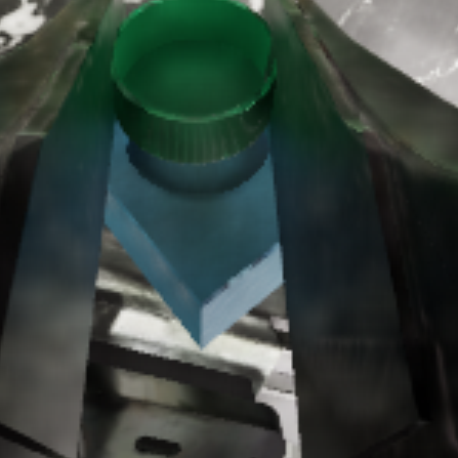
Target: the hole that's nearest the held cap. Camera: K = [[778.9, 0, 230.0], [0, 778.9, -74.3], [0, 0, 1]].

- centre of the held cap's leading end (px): (194, 98)
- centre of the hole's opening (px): (198, 131)
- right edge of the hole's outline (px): (272, 130)
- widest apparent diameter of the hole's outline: 148 px
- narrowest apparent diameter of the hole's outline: 121 px
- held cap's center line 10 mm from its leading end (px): (194, 62)
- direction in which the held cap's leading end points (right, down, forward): [-0.04, 0.78, 0.63]
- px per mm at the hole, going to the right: 4.3
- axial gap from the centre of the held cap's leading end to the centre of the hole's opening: 35.0 mm
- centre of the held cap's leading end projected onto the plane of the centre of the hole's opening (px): (194, 208)
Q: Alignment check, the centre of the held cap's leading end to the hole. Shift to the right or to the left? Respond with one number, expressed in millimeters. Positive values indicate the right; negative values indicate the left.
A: 0.9
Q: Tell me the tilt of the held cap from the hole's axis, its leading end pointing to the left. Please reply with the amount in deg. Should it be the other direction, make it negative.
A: 0.6
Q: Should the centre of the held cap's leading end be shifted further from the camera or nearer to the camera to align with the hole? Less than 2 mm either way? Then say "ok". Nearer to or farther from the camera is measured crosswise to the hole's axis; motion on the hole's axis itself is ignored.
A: further
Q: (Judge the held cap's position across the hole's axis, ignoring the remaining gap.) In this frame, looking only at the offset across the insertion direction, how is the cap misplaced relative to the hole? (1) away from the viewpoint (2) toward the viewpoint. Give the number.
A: 2
